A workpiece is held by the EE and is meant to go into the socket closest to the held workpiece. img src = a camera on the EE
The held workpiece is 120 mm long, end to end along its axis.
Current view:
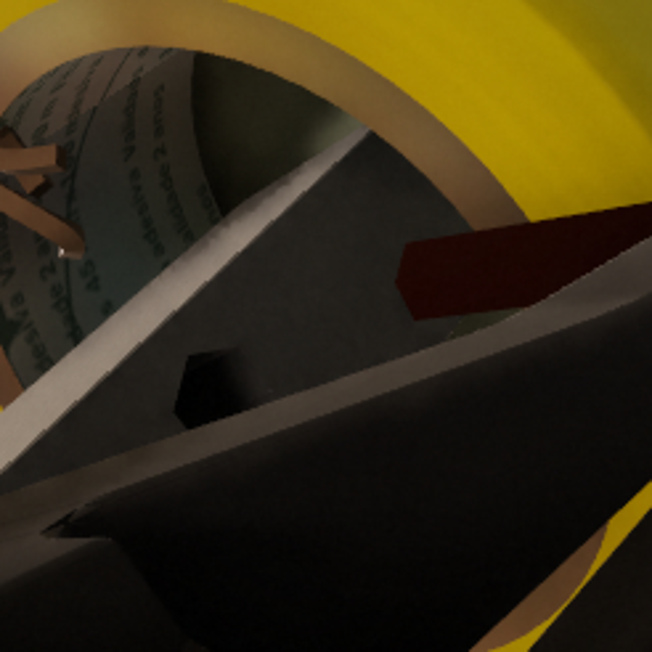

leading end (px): (424, 280)
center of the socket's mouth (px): (224, 401)
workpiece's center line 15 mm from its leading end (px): (565, 259)
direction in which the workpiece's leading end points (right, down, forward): [-0.80, 0.18, 0.57]
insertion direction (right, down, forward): [-0.72, 0.42, 0.56]
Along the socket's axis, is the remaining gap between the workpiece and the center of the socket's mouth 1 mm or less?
no
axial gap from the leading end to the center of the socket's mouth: 33 mm
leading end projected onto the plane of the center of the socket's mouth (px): (200, 395)
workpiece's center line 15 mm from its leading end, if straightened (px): (549, 215)
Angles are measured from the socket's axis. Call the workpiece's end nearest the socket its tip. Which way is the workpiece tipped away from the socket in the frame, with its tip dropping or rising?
rising
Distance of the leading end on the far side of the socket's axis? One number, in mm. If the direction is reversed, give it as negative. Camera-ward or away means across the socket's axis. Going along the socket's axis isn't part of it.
-2
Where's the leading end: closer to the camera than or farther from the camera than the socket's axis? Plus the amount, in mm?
closer, 2 mm
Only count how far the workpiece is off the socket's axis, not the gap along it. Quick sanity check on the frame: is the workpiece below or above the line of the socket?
Above
